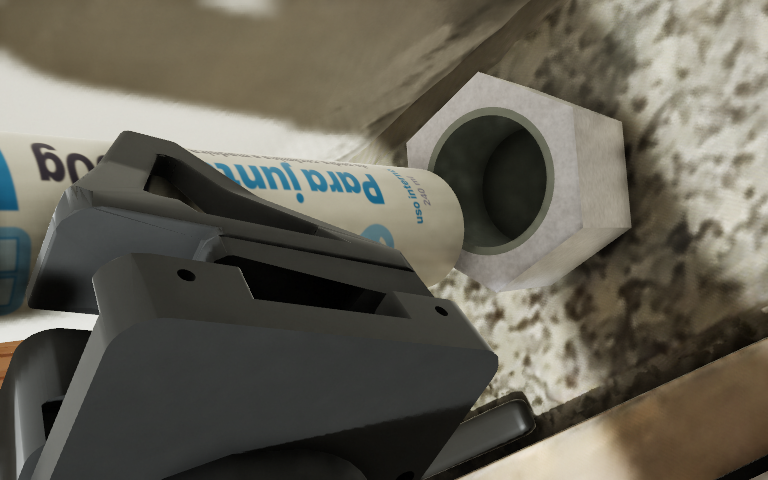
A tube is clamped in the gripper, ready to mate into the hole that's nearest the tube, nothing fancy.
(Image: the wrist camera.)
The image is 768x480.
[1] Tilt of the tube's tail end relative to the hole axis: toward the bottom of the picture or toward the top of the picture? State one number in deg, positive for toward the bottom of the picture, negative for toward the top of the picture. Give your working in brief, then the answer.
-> Leading end at (413, 229)
50 mm back along its center line: (325, 230)
If it were straight, that would be at (324, 229)
The difference has a component of 1.2 px toward the bottom of the picture
At about 2.95 px/mm, that's 1.2 / 2.95 = 0.4 mm
Its tail end leans asin(0.4 / 50) = 0° that way
Final answer: 0

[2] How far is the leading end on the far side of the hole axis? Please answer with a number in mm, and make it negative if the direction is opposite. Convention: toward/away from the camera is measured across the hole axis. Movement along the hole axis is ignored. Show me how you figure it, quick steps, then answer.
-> Leading end at (413, 229), hole at (486, 181)
Gap along the axis ≈ 6.6 mm
Pushed straight in, it lands at (422, 229)
Its miss has a component of 61.1 px to the far side
Scale that way ≈ 2.16 px/mm
Offset = 61.1 / 2.16 = 28.3 mm
Final answer: 28.3

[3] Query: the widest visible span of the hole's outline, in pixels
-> 132

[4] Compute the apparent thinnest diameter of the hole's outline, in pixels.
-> 113

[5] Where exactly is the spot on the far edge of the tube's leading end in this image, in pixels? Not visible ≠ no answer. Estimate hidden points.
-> (367, 226)

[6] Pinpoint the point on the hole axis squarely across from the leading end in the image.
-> (476, 180)
